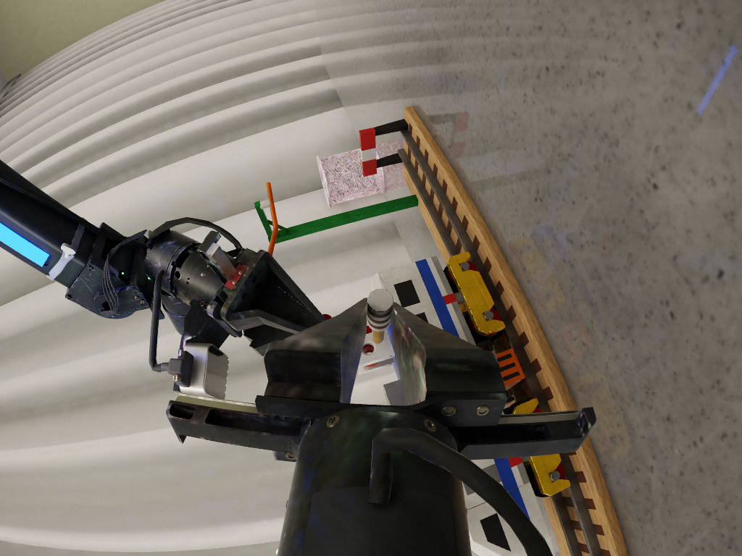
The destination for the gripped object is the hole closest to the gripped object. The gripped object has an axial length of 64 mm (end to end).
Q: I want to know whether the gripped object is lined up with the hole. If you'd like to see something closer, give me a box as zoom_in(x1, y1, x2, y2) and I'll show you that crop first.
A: zoom_in(340, 290, 440, 390)
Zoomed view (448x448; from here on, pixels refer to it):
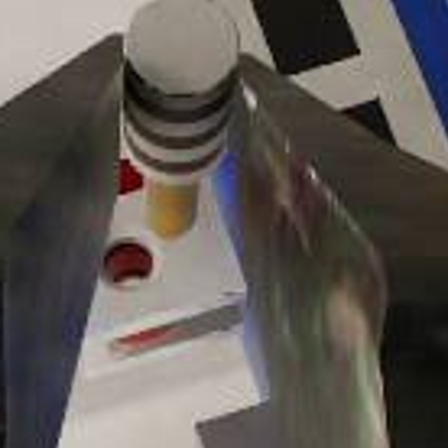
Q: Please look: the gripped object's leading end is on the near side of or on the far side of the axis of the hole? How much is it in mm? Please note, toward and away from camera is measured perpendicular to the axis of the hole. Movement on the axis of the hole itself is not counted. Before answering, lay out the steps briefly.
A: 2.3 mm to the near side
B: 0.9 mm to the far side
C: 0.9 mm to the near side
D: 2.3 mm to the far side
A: Leading end at (168, 231), hole at (127, 258)
Gap along the axis ≈ 18.9 mm
Pushed straight in, it lands at (169, 270)
Its miss has a component of 13.0 px to the near side
Scale that way ≈ 5.76 px/mm
Offset = 13.0 / 5.76 = 2.3 mm
Final answer: A
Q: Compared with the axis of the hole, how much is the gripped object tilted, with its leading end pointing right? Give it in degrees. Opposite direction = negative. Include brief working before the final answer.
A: Leading end at (168, 231)
50 mm back along its center line: (178, 91)
If it were straight, that would be at (168, 97)
The difference has a component of 10.7 px right
At about 7.94 px/mm, that's 10.7 / 7.94 = 1.3 mm
Its back end leans asin(1.3 / 50) = 1° that way, so its leading end points left
Final answer: -1
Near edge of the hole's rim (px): (128, 288)
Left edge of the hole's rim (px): (96, 259)
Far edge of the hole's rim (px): (126, 229)
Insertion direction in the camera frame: [0.02, 0.49, 0.87]
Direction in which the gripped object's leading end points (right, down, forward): [-0.01, 0.51, 0.86]
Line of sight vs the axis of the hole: 19 degrees
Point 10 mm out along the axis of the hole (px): (125, 238)
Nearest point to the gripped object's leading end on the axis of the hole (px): (124, 219)
